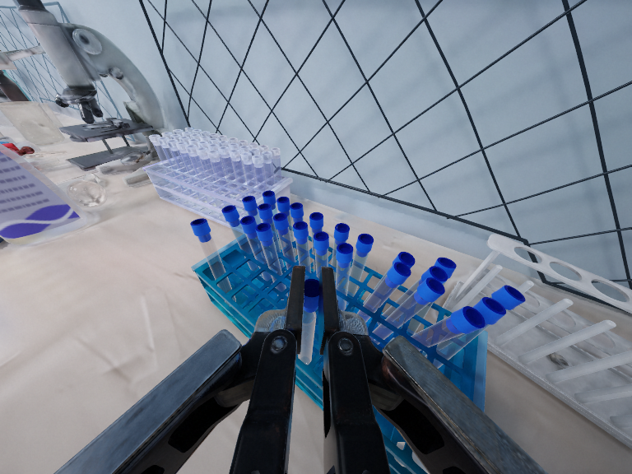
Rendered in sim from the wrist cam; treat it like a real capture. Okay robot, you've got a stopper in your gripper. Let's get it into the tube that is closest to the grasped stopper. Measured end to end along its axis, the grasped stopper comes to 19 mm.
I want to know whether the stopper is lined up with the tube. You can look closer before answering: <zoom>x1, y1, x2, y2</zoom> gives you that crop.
<zoom>250, 250, 350, 350</zoom>
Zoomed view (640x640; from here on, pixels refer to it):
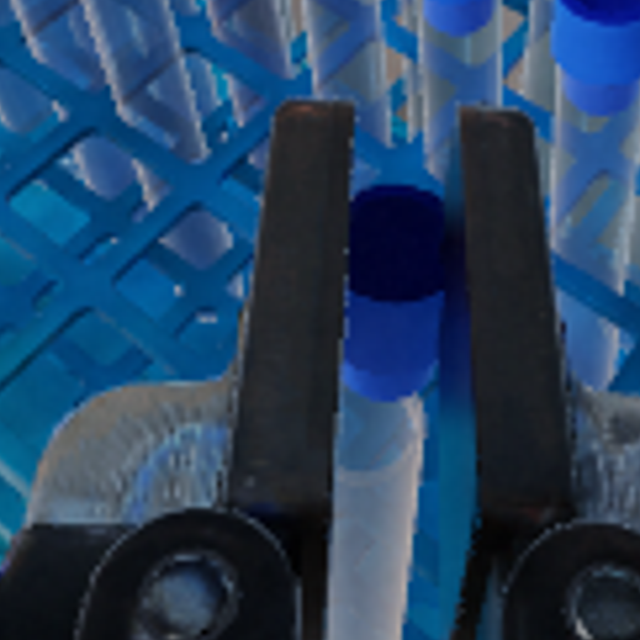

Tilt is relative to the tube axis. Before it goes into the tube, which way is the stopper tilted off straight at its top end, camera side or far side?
Far side

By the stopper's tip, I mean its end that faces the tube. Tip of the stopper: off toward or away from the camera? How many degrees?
Toward, 4.1°

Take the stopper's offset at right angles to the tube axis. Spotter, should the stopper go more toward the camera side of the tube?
Yes

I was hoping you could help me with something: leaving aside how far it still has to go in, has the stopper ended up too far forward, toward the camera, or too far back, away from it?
back

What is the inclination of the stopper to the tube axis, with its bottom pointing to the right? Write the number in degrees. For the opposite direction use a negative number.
-0.5

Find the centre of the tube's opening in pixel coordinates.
(364, 420)

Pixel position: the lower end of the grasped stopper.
(385, 360)

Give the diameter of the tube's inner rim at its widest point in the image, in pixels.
104 px

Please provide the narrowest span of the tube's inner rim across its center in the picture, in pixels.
99 px

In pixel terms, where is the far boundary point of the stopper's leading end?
(388, 316)

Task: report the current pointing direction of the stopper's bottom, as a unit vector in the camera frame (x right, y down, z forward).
[-0.06, 0.79, 0.61]

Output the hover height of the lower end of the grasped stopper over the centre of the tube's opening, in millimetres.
2 mm

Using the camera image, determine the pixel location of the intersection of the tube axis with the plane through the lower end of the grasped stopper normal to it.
(364, 409)

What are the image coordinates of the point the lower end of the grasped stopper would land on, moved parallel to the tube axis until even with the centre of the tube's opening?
(385, 372)
